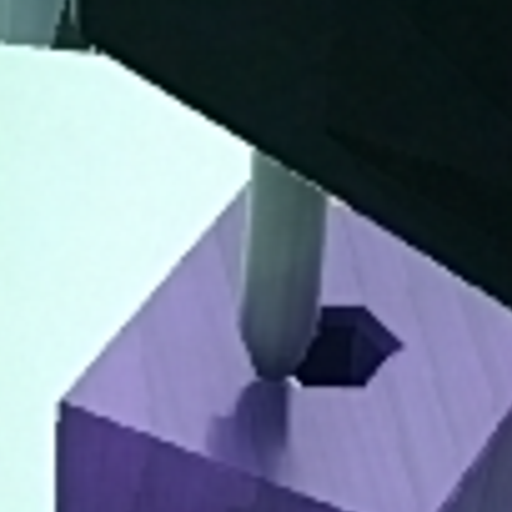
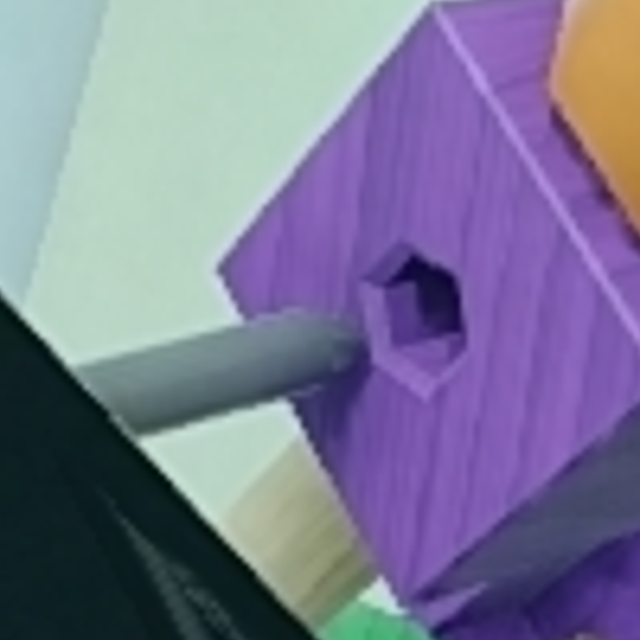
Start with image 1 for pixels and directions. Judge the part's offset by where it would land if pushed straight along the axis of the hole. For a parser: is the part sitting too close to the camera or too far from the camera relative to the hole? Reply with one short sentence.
It is too close to the camera.
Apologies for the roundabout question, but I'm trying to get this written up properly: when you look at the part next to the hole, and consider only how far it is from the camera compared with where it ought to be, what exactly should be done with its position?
Move it farther from the camera
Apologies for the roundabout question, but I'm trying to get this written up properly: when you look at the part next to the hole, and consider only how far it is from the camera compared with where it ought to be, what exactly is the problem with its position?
It's too close to the camera
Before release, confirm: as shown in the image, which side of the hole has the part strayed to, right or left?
Left
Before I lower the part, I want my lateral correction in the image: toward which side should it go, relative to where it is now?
The right.
